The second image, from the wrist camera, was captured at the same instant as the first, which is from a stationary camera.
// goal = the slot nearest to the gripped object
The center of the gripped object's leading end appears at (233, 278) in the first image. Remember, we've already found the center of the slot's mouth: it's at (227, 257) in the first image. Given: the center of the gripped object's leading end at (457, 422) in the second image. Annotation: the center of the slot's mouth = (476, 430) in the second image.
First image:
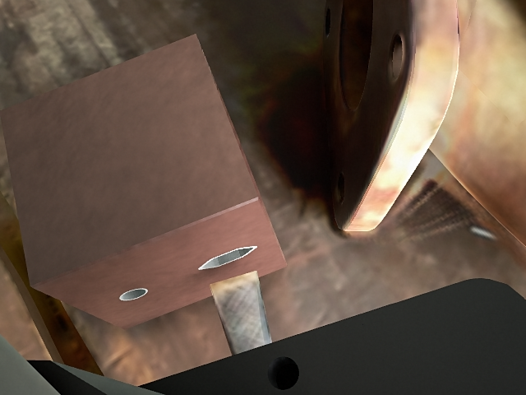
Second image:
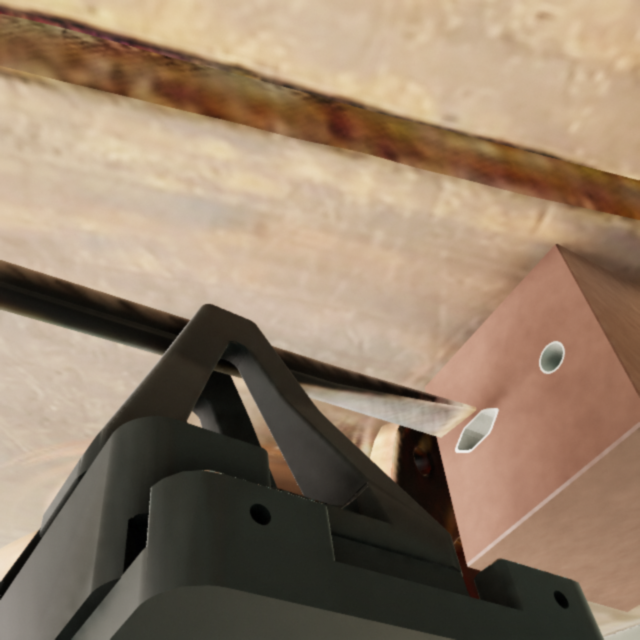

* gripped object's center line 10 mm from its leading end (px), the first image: (240, 305)
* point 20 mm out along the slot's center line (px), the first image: (246, 313)
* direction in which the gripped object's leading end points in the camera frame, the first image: [-0.26, -0.81, 0.53]
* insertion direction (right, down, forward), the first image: [-0.33, -0.85, 0.41]
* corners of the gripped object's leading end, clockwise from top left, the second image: (439, 434), (475, 406), (477, 410), (440, 438)
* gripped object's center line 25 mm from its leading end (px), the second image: (392, 403)
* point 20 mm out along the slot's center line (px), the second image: (422, 411)
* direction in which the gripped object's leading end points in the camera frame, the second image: [0.83, 0.29, 0.48]
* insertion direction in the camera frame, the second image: [0.87, 0.35, 0.36]
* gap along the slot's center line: 7.3 mm
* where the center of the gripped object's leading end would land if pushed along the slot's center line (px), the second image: (477, 429)
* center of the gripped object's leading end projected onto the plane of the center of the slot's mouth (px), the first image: (226, 258)

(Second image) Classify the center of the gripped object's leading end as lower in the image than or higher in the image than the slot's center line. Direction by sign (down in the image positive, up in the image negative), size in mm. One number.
-0.4

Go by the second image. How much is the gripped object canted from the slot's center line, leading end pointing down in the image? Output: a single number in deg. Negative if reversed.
-3

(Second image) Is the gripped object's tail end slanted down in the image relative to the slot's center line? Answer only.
yes

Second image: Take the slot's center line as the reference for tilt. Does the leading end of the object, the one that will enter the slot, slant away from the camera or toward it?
away

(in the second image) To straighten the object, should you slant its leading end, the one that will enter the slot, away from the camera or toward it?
toward

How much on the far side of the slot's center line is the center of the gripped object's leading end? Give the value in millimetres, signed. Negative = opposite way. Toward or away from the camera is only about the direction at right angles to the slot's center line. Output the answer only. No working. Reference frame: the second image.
-0.2

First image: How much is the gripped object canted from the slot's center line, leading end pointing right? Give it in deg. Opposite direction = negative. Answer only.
+3
